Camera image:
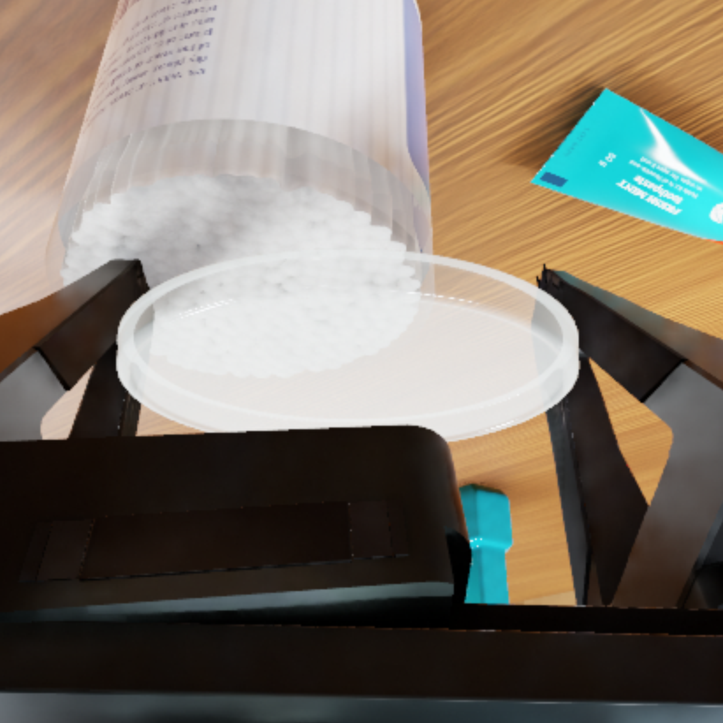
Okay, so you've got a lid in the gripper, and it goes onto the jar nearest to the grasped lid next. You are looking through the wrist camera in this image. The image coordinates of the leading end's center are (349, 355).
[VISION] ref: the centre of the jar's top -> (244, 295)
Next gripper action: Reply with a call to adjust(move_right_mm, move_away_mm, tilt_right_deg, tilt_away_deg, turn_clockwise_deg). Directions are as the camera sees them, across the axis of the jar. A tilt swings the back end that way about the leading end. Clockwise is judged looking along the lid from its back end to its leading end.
adjust(-20.5, 8.1, -1, -8, 0)
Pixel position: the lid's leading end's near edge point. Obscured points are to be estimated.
(375, 247)
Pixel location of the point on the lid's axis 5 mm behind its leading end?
(349, 381)
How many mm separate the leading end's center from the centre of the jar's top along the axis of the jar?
17 mm
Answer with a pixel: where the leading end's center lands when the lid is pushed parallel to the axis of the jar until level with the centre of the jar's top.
(351, 278)
